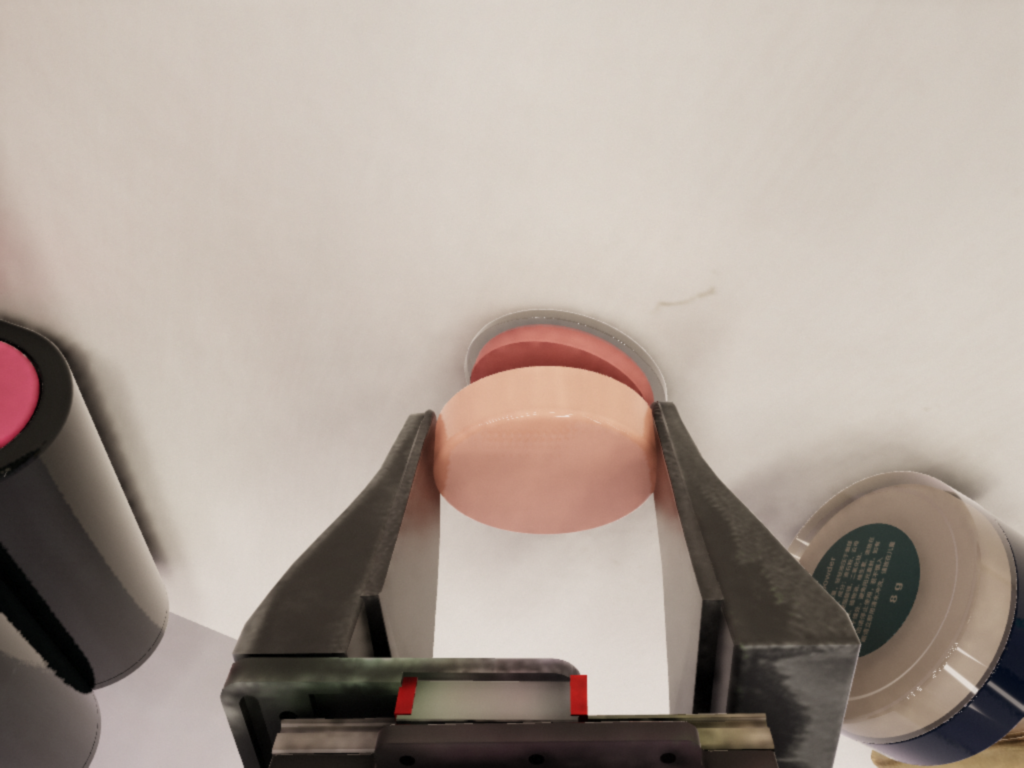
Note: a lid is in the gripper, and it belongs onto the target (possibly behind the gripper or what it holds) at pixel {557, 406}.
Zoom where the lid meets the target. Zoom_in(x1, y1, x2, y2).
zoom_in(380, 210, 770, 600)
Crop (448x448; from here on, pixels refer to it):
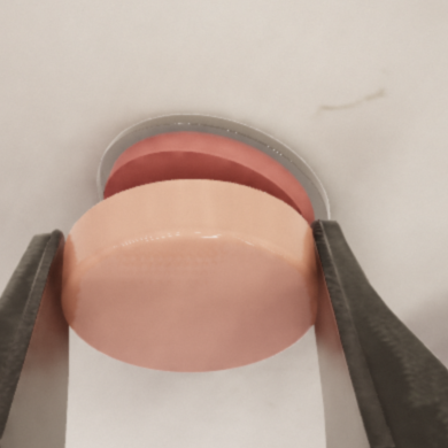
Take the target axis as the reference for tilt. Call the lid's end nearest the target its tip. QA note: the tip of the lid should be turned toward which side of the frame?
Right
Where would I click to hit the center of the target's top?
[204, 226]
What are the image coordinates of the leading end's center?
[190, 259]
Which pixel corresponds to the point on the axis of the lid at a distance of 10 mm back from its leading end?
[190, 297]
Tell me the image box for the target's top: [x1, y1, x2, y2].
[101, 152, 310, 290]
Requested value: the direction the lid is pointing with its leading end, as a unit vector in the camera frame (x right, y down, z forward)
[0.01, -0.78, 0.63]
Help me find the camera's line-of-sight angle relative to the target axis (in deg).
53 degrees
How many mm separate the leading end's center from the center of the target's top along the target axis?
9.7 mm
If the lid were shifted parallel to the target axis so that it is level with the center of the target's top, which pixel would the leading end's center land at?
[201, 226]
